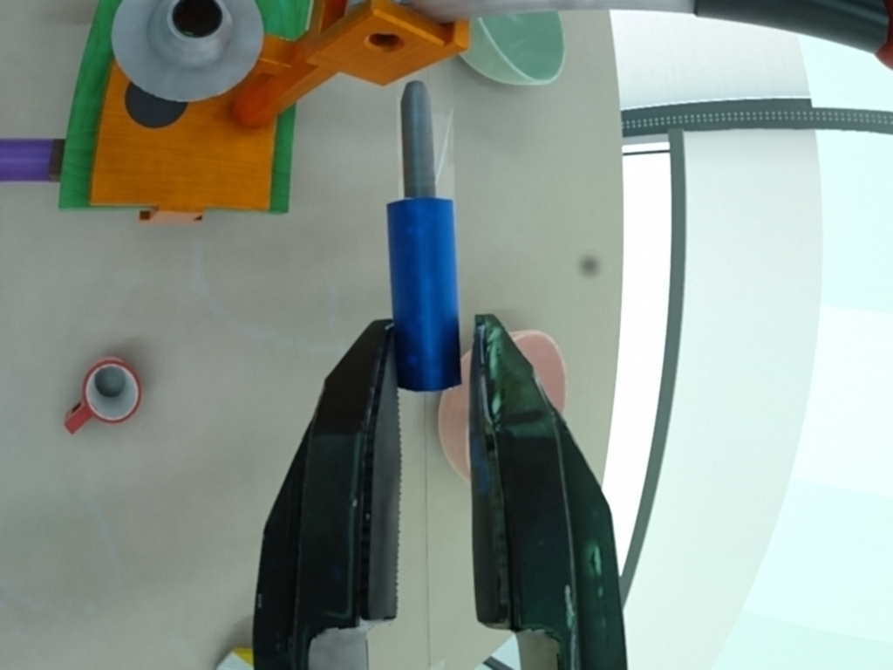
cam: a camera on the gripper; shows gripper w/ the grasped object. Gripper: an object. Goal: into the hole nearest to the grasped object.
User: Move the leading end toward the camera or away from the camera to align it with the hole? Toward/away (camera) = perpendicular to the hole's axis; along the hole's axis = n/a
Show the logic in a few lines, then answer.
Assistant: Leading end at (415, 83), hole at (384, 42)
Gap along the axis ≈ 10.1 mm
Pushed straight in, it lands at (418, 40)
Its miss has a component of 3.4 px toward the camera
Scale that way ≈ 2.33 px/mm
Offset = 3.4 / 2.33 = 1.5 mm
Answer: Away
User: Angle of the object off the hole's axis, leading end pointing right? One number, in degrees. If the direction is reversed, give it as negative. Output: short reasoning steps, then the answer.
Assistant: Leading end at (415, 83)
50 mm back along its center line: (427, 340)
If it were straight, that would be at (404, 340)
The difference has a component of 22.6 px right
At about 5.33 px/mm, that's 22.6 / 5.33 = 4.2 mm
Its tail end leans asin(4.2 / 50) = 5° that way, so its leading end points left
Answer: -5
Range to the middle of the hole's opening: 9.4 cm
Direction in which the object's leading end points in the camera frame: [-0.05, -0.99, -0.15]
